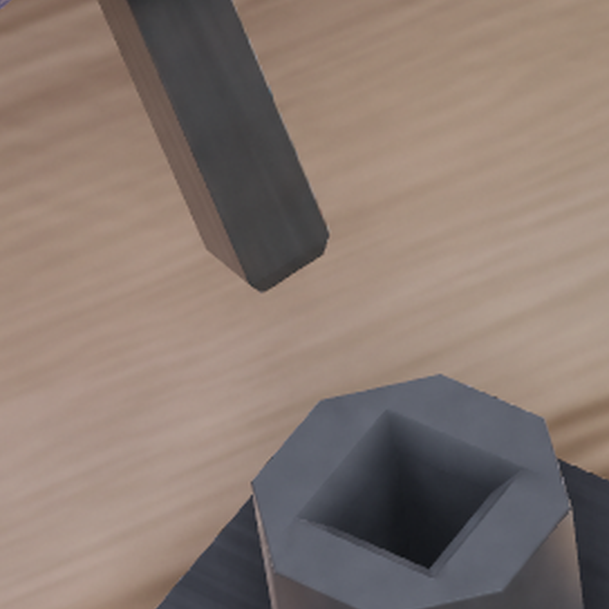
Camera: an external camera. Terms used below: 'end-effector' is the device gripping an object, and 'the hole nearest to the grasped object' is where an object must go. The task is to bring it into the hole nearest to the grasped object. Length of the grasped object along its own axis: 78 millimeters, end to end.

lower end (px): (276, 260)
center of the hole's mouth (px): (409, 492)
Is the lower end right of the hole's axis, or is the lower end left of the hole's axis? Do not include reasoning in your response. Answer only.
left
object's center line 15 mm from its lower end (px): (212, 109)
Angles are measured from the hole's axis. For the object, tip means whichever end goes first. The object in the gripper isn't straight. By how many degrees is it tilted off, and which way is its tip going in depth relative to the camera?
11.0°, tip toward the camera
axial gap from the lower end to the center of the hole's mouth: 25.7 mm
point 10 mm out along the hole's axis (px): (397, 408)
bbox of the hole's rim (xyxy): [304, 415, 515, 571]
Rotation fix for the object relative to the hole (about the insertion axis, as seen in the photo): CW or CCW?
CCW
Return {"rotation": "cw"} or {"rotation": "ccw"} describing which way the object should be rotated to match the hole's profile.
{"rotation": "ccw"}
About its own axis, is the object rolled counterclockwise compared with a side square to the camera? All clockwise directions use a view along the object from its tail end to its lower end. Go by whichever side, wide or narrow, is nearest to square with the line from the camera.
yes
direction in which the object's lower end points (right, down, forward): [0.33, 0.75, 0.58]
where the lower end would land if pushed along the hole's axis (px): (312, 481)
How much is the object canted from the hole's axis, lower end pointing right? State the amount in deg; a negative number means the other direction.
+11.7
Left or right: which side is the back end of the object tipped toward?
Left
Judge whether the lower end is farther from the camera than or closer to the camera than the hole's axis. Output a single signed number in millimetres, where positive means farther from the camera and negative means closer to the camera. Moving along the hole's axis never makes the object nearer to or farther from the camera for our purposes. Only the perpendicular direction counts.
+2.7
